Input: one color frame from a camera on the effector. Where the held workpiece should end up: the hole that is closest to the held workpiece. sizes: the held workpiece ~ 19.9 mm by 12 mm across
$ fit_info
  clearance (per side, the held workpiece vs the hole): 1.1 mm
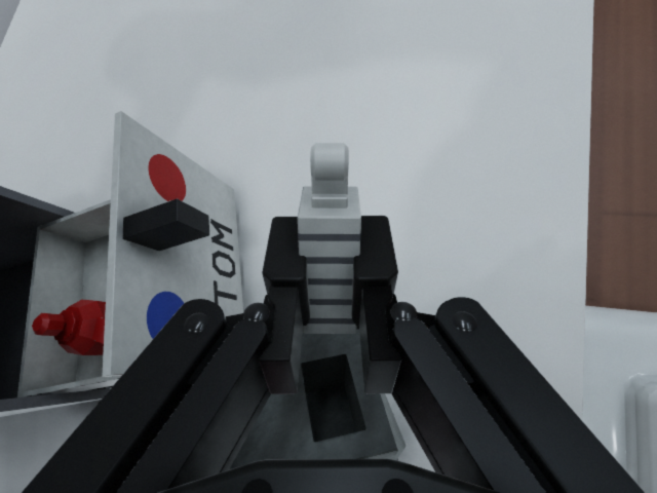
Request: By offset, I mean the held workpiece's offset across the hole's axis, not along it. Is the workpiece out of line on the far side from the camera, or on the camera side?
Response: On the far side from the camera, 10.8 mm.
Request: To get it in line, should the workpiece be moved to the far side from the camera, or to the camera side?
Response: To the camera side, 10.8 mm.
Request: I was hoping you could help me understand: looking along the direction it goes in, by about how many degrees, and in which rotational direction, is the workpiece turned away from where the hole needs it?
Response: 13° clockwise
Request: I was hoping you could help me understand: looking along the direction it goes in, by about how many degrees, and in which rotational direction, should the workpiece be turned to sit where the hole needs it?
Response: 13° counterclockwise
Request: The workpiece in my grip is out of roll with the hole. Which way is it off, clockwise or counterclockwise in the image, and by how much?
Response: Clockwise, by 13°.
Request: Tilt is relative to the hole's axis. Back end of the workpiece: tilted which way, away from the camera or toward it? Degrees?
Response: Away from the camera, 14°
